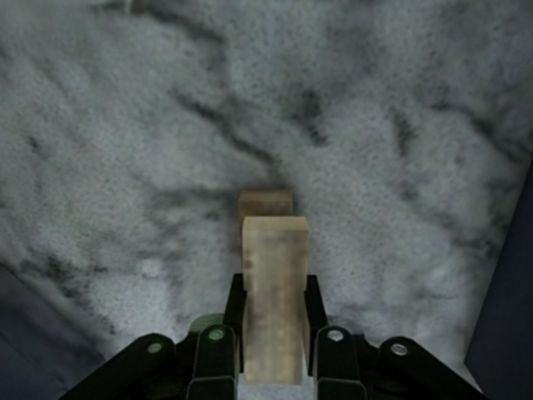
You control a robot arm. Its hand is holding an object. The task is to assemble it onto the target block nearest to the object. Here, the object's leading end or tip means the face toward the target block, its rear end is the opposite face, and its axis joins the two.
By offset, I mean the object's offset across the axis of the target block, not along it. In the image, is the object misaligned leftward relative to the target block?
No
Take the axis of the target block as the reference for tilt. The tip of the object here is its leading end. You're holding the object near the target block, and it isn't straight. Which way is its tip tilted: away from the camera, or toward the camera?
away
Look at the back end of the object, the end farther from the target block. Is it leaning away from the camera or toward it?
Toward it
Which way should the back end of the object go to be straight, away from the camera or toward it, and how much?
Away from the camera, 4 degrees.
